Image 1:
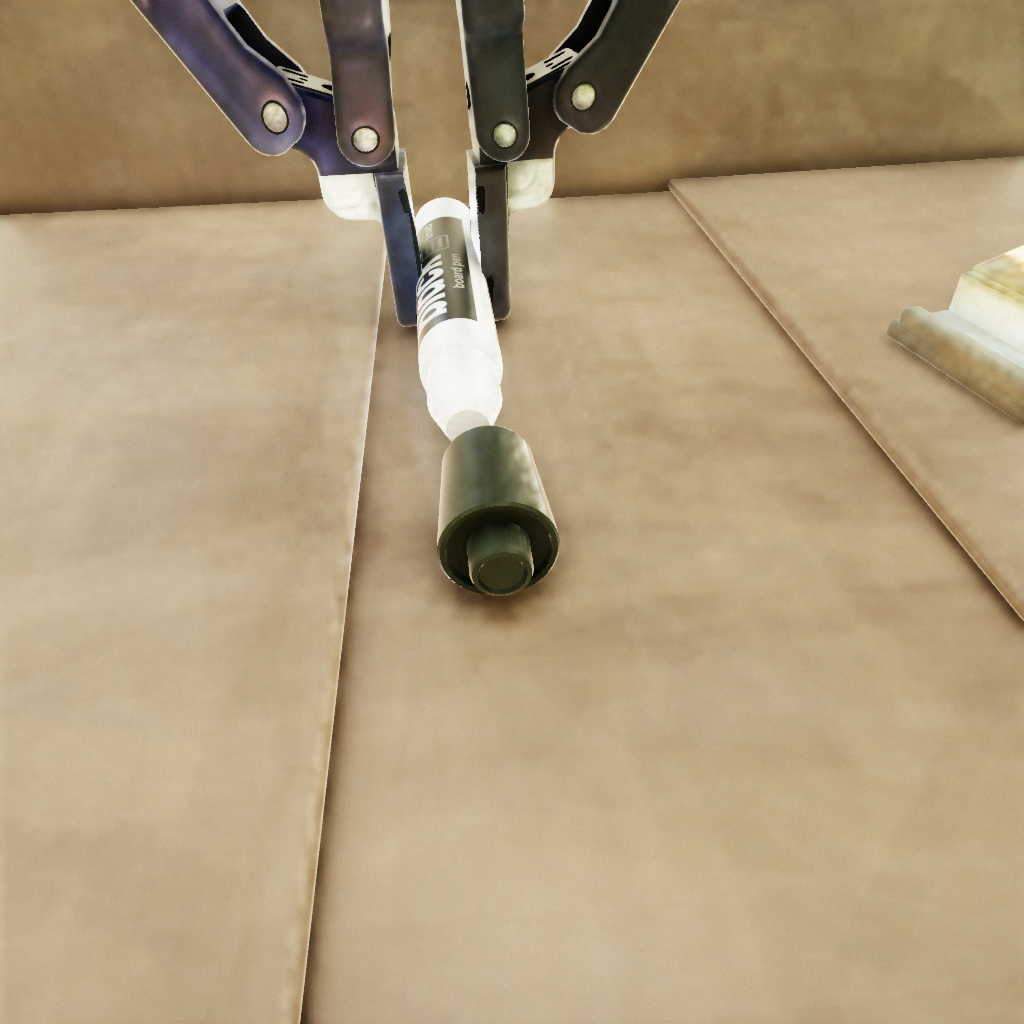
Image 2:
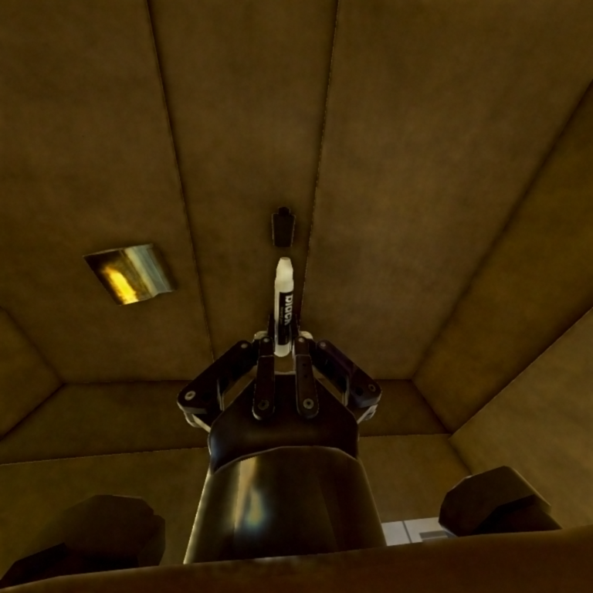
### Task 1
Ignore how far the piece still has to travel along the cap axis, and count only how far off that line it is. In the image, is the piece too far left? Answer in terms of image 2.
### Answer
No

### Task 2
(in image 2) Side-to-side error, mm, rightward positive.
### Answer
2.7 mm
